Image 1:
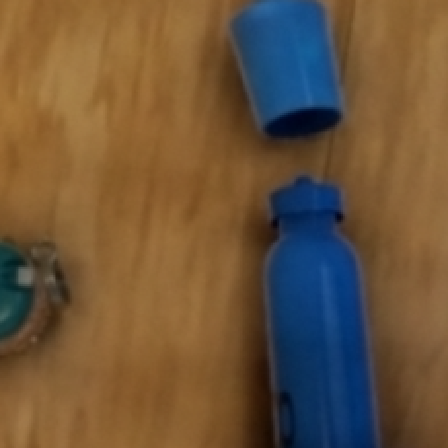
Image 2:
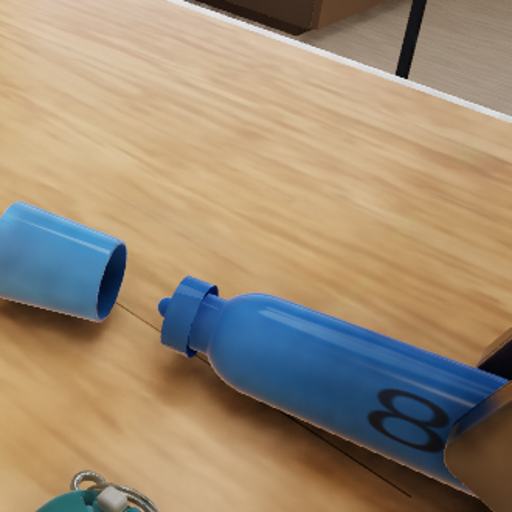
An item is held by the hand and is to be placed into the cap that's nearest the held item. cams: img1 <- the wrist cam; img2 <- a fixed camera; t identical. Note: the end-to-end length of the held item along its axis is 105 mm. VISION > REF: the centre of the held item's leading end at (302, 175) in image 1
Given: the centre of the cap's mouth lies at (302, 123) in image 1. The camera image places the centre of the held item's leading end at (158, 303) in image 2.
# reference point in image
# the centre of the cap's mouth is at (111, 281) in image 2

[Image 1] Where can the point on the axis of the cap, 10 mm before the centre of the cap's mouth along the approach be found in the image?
(314, 175)

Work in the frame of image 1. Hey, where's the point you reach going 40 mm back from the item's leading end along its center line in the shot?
(324, 402)

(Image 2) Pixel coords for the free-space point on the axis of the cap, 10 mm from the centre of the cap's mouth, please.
(165, 298)

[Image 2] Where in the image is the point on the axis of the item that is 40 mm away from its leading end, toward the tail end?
(395, 398)

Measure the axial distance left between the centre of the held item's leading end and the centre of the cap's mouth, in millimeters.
9.5 mm

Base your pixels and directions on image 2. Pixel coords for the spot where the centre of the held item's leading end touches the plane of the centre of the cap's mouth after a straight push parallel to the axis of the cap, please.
(107, 287)

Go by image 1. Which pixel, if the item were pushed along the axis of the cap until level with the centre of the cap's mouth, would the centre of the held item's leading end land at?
(291, 125)

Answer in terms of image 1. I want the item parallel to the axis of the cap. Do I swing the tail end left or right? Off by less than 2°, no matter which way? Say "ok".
right

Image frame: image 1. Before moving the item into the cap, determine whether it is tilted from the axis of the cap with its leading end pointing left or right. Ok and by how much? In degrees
right, 5.9°

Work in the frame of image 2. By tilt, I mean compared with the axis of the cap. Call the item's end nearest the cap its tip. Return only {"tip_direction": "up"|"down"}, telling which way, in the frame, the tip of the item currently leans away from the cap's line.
{"tip_direction": "up"}

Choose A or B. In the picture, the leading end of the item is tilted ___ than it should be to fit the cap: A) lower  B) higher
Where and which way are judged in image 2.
B
